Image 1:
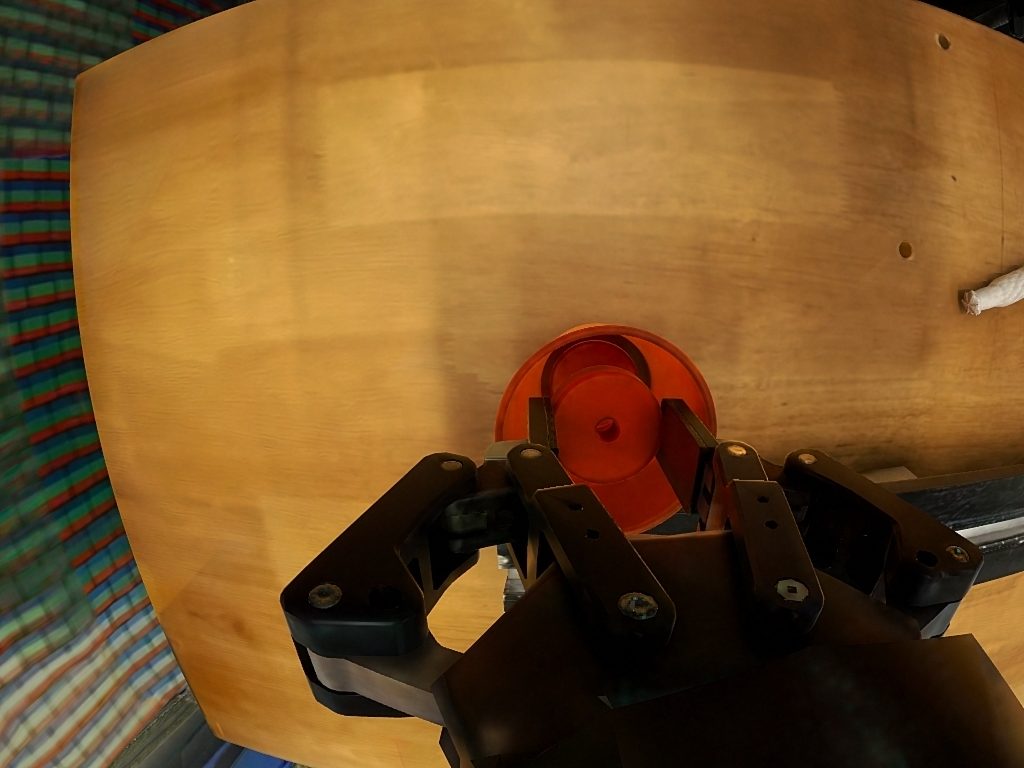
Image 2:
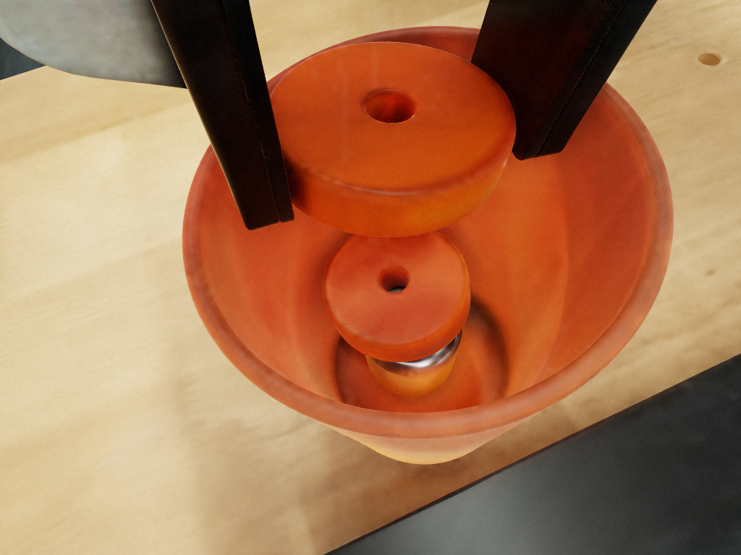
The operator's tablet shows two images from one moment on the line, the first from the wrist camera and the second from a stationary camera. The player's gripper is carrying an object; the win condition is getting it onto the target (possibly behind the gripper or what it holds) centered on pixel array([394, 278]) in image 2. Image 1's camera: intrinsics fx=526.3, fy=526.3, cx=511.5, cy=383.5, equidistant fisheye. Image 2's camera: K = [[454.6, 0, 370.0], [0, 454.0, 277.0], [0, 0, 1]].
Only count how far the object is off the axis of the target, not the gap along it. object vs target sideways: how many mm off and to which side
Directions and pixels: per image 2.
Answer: 0.8 mm, right
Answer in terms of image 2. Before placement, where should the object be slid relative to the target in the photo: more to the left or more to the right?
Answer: It should be slid more to the left.
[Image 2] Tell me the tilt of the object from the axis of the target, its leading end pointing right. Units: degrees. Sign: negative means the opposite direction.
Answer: -5.7
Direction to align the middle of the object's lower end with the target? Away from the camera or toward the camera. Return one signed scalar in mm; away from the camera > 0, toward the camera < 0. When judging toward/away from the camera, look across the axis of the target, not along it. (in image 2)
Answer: 0.3
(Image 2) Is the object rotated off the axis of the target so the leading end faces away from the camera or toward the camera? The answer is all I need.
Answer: toward
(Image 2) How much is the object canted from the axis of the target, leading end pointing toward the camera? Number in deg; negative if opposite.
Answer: 6.1
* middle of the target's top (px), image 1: [595, 385]
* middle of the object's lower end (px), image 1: [601, 420]
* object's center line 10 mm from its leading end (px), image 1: [607, 428]
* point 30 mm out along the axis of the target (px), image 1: [598, 406]
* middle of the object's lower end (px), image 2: [385, 155]
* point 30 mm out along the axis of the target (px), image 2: [386, 206]
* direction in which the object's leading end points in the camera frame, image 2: [0.01, 0.57, 0.82]
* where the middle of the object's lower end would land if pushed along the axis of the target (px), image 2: [397, 279]
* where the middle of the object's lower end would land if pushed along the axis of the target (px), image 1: [596, 386]
